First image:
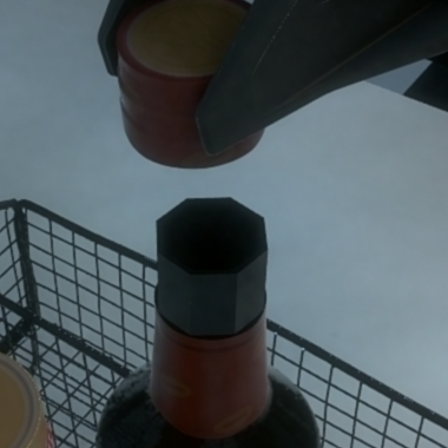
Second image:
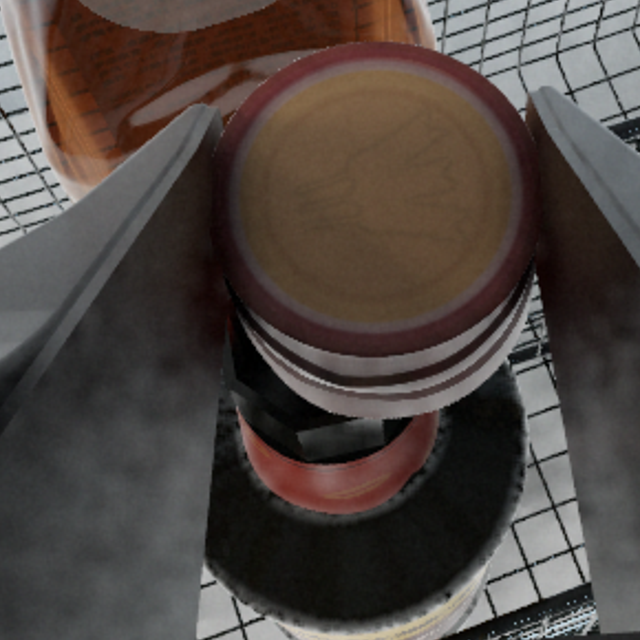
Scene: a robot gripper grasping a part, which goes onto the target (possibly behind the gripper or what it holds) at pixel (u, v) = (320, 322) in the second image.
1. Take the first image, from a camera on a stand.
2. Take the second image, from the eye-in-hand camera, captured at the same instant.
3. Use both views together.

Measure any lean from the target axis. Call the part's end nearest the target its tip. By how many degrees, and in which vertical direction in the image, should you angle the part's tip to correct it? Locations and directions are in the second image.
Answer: 2° up
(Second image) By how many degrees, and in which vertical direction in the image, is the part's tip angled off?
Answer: 2° down
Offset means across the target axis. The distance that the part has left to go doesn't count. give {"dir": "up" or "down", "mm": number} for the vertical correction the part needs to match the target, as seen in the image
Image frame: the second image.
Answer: {"dir": "up", "mm": 1.6}
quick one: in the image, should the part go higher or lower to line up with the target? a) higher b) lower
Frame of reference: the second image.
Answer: a
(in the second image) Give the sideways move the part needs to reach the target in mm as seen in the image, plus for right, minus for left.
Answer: -8.6 mm
